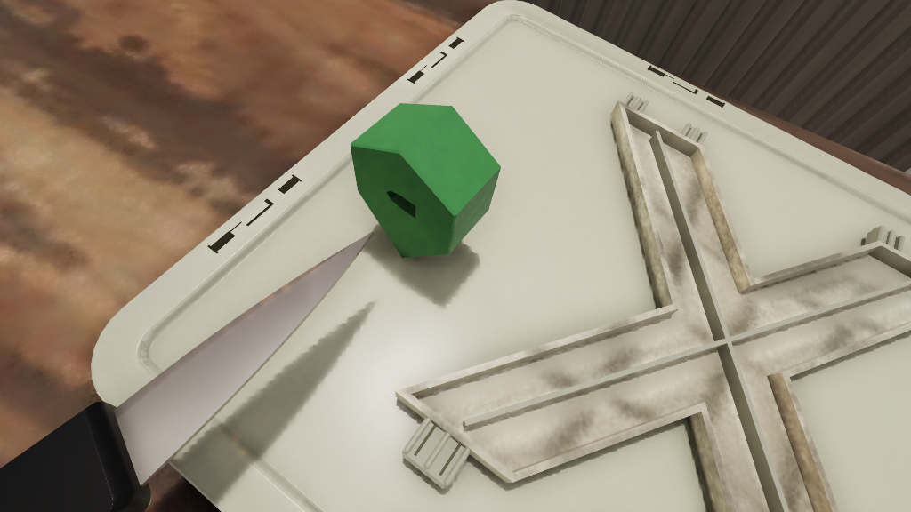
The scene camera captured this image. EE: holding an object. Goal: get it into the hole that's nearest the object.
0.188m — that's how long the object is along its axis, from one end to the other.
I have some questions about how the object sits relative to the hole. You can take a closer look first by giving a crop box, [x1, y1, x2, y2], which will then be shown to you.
[280, 160, 440, 320]
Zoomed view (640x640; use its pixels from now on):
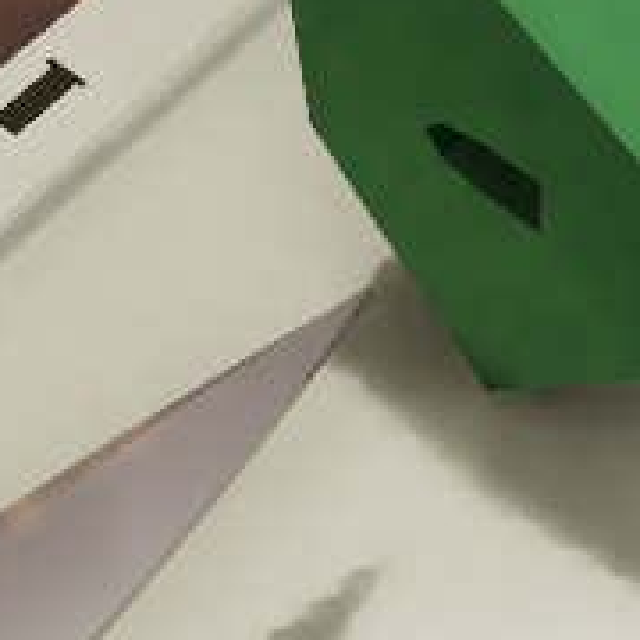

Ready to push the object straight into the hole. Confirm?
No. Tilt the object's rear end 3° down in the image and 3° away from the camera, pivoting on its leading end. Then push it straight in.
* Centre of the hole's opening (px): (482, 168)
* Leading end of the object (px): (371, 288)
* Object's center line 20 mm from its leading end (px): (146, 481)
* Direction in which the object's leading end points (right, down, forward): [0.61, -0.63, 0.49]
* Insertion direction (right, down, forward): [0.59, -0.68, 0.43]
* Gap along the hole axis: 12 mm
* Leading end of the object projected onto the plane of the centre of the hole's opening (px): (484, 178)
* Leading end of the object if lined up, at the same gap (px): (368, 278)
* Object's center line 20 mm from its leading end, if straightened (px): (156, 497)
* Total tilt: 4°
